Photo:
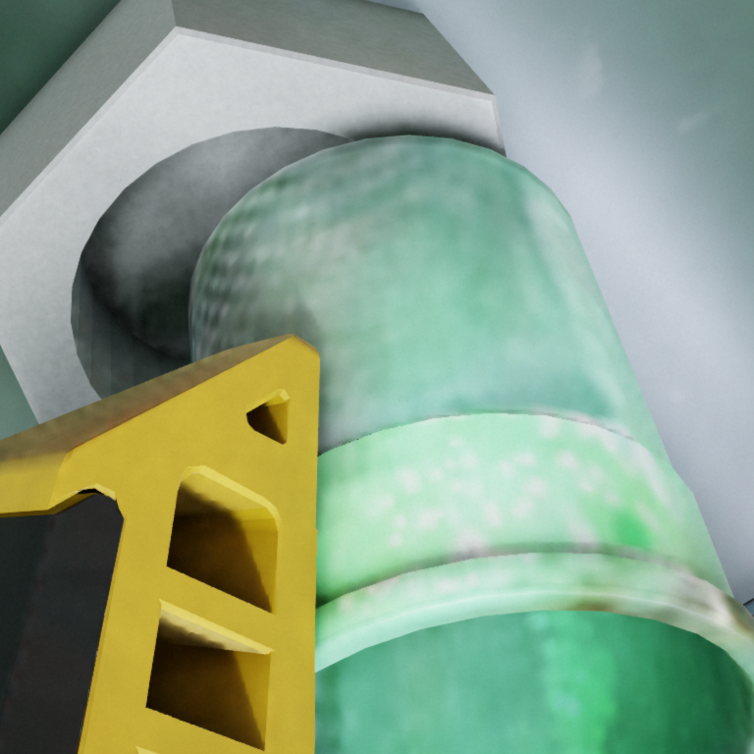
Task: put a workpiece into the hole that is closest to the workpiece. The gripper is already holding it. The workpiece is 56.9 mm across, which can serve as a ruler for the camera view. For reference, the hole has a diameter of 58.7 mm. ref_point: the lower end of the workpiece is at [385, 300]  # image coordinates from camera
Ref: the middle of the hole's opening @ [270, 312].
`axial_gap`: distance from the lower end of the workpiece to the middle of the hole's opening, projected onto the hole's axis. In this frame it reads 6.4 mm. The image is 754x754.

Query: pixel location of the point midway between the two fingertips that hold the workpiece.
[481, 464]
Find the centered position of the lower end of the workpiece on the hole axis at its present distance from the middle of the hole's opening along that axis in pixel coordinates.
[275, 334]
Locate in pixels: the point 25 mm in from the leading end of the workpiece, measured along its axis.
[413, 424]
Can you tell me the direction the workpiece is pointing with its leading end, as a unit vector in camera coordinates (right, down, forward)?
[-0.08, -0.63, 0.78]
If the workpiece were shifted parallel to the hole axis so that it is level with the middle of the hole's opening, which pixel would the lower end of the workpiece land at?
[376, 279]
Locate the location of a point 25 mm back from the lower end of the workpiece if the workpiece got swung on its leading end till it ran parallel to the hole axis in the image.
[427, 398]
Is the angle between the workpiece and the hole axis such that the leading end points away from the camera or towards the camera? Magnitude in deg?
8 degrees towards
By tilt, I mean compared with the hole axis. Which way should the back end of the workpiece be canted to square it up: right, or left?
It should be canted right.
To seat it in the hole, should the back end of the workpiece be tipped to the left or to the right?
right
